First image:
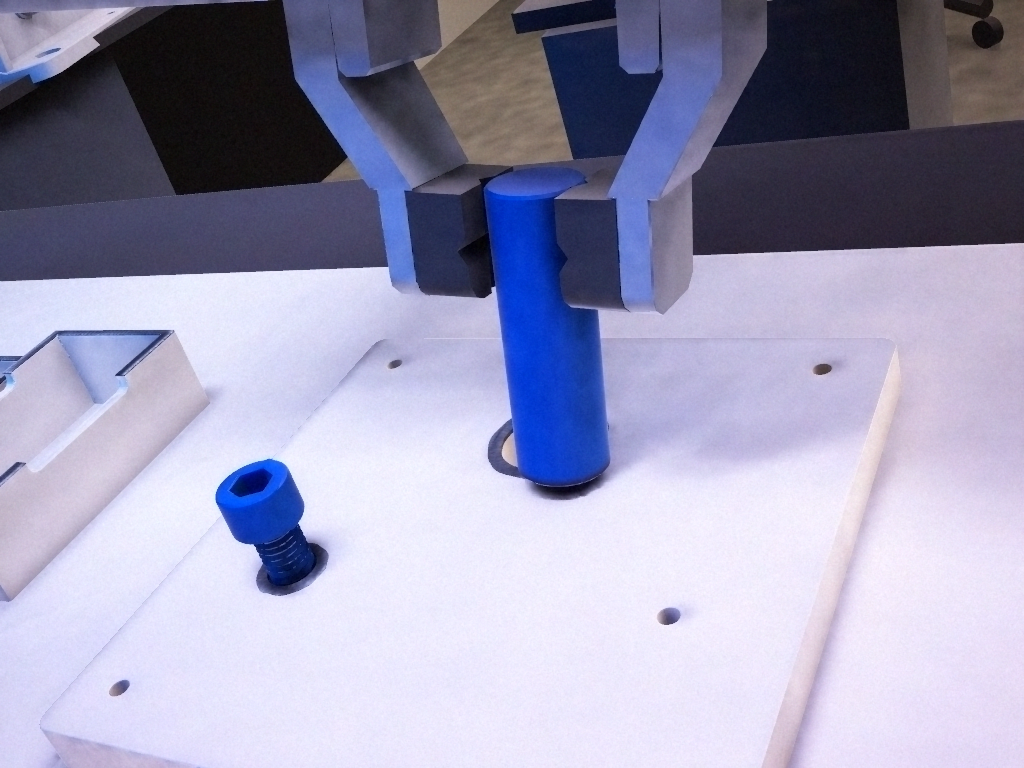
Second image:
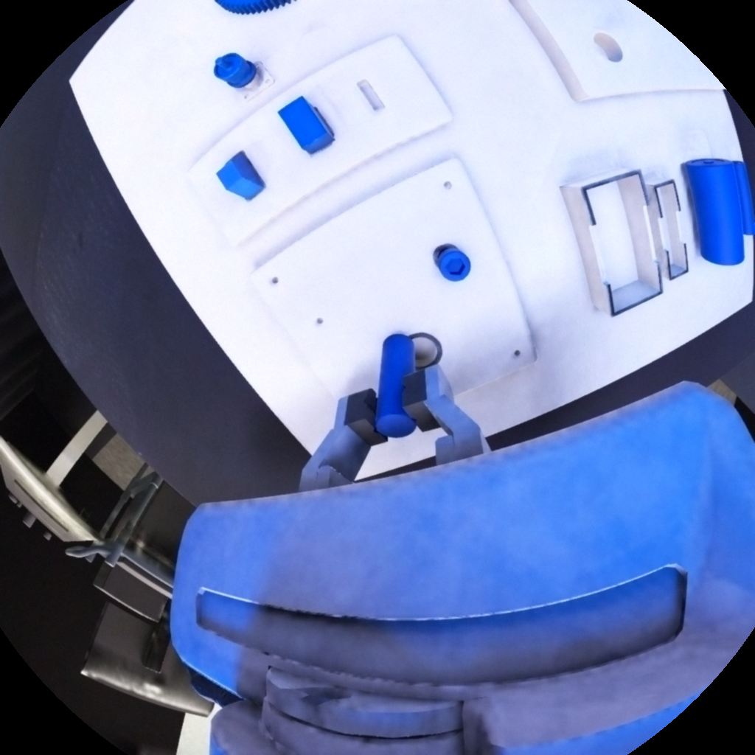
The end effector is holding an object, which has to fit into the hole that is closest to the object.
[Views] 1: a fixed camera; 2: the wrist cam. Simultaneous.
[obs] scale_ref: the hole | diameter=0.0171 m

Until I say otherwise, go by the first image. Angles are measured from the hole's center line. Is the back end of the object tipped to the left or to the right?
right

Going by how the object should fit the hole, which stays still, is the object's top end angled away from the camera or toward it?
The top end is angled 5 degrees away from the camera.

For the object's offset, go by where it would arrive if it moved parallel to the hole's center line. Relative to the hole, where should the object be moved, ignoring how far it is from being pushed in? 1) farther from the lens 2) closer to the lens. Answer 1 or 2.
1

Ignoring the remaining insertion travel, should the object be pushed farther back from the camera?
Yes.

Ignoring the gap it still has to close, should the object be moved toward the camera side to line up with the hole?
No

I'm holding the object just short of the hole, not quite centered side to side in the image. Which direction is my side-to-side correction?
Leftward.

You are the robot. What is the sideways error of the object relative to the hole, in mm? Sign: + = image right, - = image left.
+1.5 mm

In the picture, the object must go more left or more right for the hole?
More left
